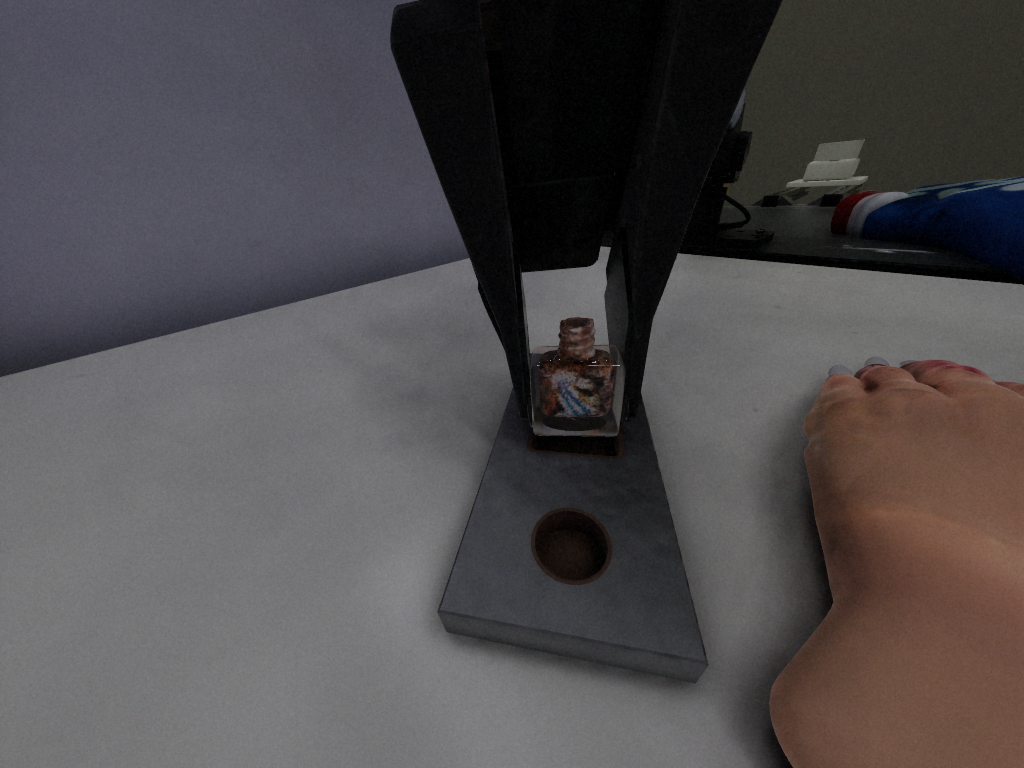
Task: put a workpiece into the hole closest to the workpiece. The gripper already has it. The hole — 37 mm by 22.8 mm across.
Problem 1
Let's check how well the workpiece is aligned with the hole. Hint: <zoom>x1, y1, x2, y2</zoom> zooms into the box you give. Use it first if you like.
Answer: <zoom>470, 300, 670, 500</zoom>
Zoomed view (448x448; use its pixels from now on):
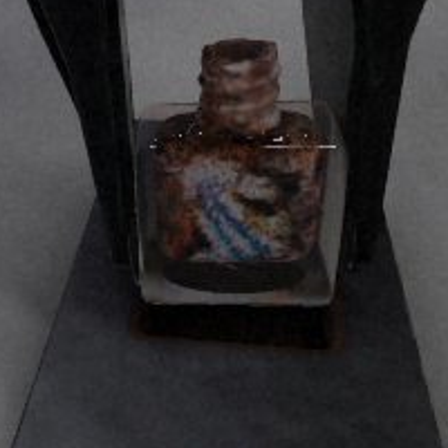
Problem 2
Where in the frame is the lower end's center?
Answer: (232, 275)
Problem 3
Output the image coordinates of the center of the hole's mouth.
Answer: (235, 301)
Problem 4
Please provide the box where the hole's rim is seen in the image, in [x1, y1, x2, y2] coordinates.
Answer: [135, 260, 337, 351]
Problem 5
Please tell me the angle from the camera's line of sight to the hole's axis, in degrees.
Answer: 47.9°
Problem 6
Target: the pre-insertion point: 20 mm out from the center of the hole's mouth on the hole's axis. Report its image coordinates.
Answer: (238, 220)
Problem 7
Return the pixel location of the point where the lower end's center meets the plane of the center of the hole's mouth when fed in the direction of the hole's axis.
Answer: (231, 307)
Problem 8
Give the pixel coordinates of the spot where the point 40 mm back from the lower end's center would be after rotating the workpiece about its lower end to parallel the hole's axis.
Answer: (239, 84)
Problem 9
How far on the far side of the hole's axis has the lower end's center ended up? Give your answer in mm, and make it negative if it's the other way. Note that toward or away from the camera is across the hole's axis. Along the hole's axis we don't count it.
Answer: -1.6
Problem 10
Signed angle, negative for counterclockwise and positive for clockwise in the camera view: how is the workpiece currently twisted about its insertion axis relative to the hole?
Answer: -4.8°
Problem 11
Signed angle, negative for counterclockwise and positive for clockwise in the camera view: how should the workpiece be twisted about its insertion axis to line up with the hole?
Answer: 4.8°
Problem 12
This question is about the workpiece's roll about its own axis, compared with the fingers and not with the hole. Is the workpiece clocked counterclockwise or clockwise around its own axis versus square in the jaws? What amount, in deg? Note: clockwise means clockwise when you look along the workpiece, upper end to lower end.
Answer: Clockwise, 2.4°
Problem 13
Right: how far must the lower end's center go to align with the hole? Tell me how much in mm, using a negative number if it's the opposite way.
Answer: 0.6
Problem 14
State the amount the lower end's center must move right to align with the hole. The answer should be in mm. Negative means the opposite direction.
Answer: 0.6
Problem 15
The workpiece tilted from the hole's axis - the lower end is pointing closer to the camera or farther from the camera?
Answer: Closer
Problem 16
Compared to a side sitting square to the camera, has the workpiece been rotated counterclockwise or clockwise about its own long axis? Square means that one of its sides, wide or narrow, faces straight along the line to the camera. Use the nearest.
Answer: Counterclockwise
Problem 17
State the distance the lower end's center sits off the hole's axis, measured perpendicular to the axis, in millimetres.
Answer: 1.8 mm
